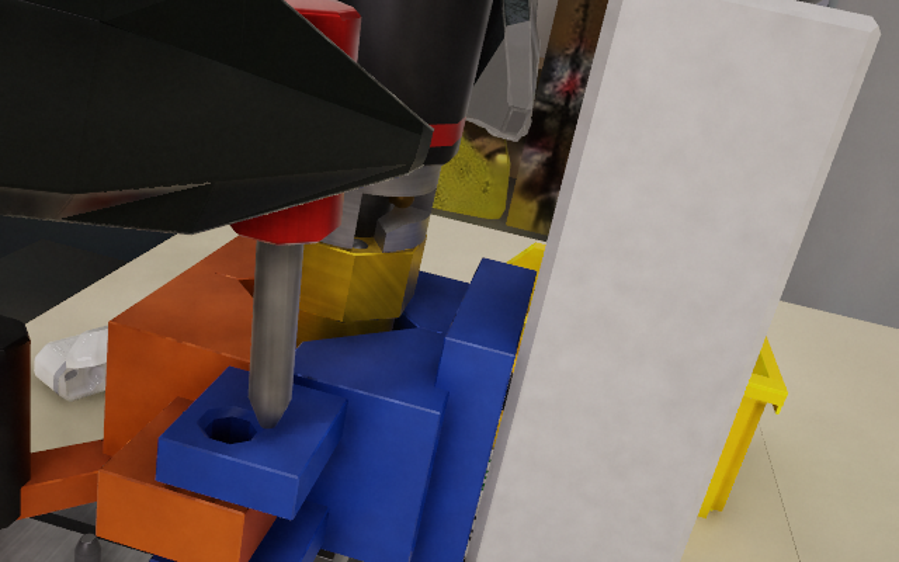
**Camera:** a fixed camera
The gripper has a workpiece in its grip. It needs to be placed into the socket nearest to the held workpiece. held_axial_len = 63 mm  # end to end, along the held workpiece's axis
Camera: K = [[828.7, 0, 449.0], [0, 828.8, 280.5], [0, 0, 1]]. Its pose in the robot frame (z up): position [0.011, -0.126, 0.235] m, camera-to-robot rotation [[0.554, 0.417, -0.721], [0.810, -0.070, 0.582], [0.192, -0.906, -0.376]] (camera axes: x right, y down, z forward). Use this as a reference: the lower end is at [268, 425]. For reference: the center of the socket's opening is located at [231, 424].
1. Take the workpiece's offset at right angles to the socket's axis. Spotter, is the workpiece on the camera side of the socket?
Yes
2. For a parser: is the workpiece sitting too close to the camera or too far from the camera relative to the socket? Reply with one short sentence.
It is too close to the camera.
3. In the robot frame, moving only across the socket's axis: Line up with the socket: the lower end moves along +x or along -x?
-x
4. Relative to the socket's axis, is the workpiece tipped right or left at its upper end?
Left
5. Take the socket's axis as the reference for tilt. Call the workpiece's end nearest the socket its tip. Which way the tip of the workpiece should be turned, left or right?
It should be turned to the left.
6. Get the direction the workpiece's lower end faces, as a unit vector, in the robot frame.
[0.00, 0.06, -1.00]
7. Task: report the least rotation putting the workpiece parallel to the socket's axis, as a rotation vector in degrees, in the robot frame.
[-3, 0, 0]
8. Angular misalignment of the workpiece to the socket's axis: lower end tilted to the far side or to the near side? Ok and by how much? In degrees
1° to the far side
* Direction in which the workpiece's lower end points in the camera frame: [-0.14, 0.90, 0.41]
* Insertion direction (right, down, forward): [-0.19, 0.91, 0.38]
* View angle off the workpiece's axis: 55°
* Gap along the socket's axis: 1.2 mm
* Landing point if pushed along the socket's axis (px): [267, 431]
